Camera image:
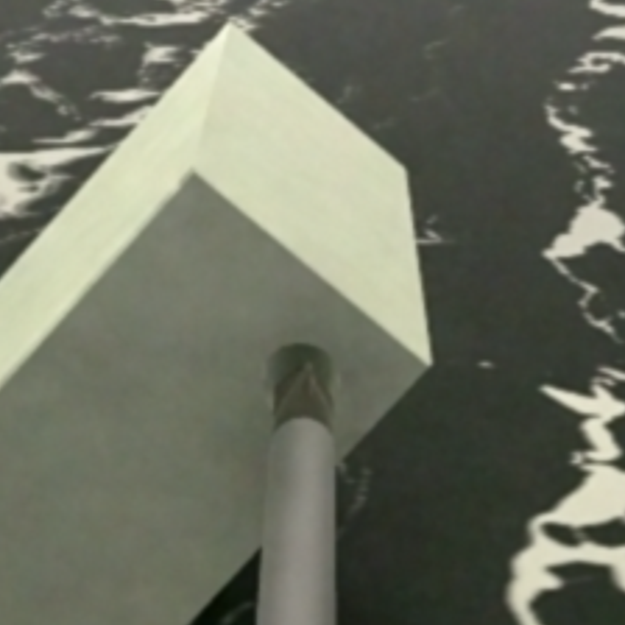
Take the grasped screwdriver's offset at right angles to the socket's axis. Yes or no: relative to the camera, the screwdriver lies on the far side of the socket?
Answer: No

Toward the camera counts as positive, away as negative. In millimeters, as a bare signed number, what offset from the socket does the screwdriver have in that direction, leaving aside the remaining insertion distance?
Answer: 2.3

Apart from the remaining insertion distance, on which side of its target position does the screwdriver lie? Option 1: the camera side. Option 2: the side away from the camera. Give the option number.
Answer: 1
